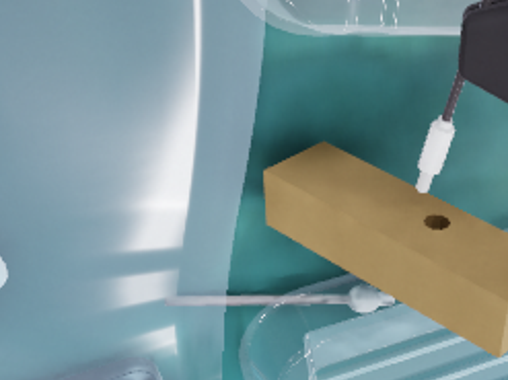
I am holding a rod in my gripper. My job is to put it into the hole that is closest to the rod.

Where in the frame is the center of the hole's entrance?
[437, 222]

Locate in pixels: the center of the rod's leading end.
[421, 190]

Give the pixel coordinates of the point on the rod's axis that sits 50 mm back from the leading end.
[485, 3]

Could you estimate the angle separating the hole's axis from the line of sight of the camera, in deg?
55.6°

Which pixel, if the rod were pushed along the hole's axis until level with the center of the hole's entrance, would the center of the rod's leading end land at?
[419, 212]

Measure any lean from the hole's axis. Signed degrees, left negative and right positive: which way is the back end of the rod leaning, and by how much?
+12.3°

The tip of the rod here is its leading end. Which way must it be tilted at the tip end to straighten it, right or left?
right

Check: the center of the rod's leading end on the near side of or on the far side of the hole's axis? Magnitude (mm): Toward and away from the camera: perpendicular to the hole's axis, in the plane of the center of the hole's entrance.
far side, 3.6 mm

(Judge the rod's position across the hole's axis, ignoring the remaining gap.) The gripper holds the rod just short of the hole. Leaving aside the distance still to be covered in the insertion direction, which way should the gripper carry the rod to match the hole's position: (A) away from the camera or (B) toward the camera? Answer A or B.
B
